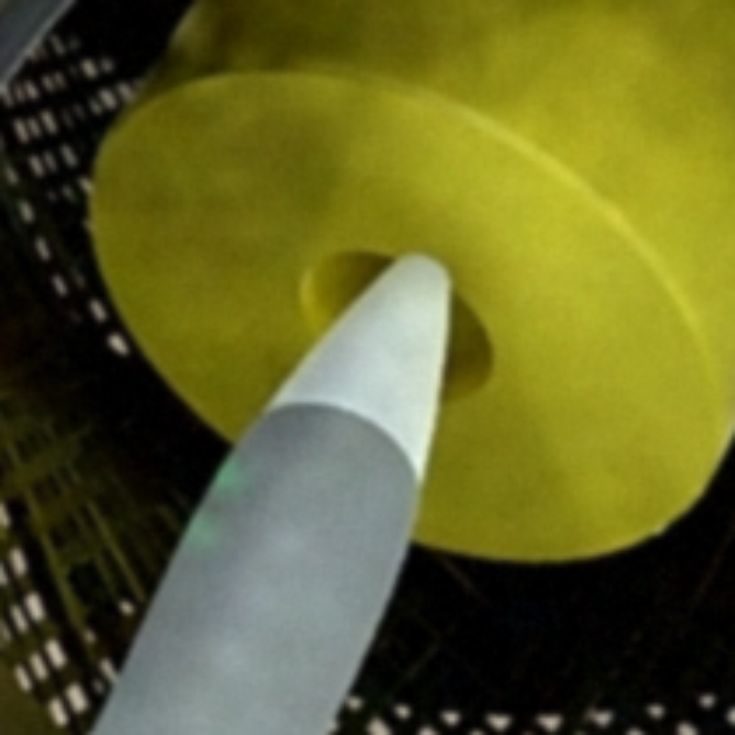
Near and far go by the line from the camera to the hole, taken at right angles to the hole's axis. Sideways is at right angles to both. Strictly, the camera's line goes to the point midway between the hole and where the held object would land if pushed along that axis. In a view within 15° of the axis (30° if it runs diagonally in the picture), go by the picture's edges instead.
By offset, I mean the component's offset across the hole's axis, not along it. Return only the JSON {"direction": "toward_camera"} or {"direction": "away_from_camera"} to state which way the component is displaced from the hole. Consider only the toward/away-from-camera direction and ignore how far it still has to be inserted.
{"direction": "toward_camera"}
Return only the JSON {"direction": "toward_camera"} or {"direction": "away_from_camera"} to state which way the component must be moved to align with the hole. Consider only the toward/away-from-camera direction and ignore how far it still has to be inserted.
{"direction": "away_from_camera"}
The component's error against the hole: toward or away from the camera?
Toward
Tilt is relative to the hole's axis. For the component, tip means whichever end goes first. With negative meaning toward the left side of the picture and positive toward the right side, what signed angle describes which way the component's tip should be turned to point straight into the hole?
+4°
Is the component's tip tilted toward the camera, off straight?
No.
